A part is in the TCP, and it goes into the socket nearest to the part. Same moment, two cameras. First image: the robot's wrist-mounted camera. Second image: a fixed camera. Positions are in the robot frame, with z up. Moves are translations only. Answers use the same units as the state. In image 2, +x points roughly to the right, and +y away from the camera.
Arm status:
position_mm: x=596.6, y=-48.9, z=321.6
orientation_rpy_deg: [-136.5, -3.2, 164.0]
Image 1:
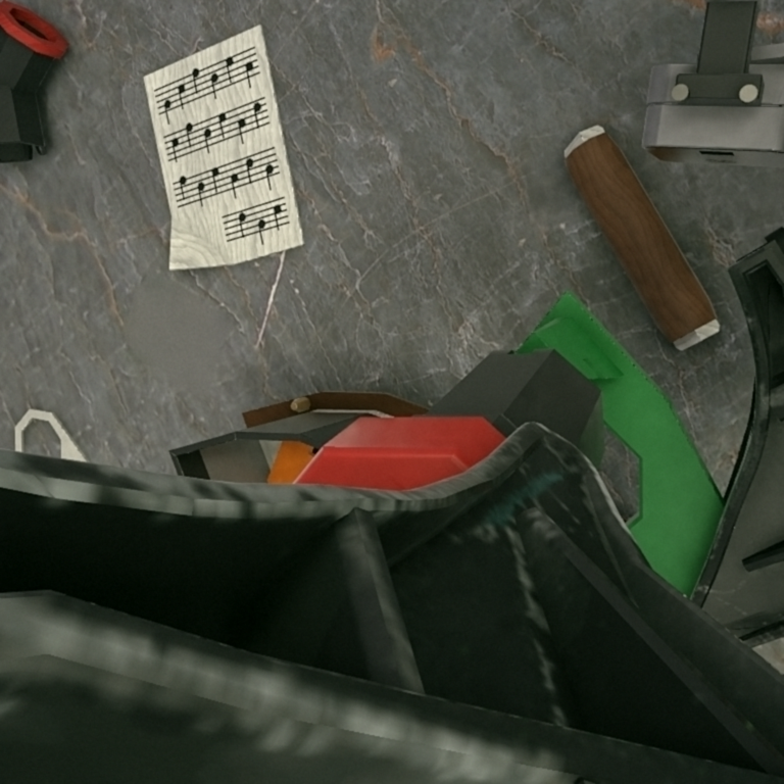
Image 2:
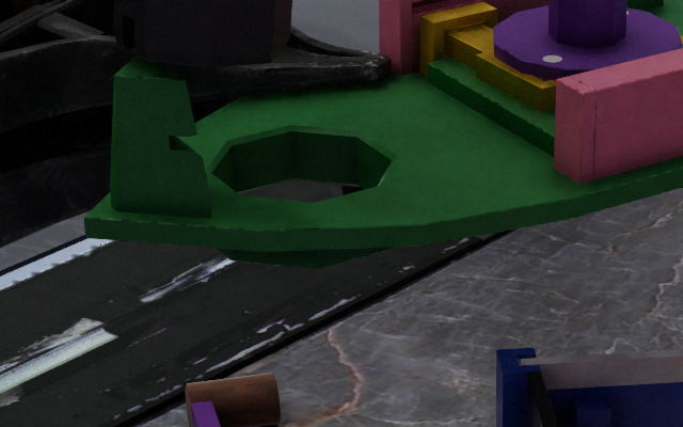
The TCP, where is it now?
x=596.6, y=-48.9, z=321.6
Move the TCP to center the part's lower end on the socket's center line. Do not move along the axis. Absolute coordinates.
x=621.1, y=-35.2, z=321.6
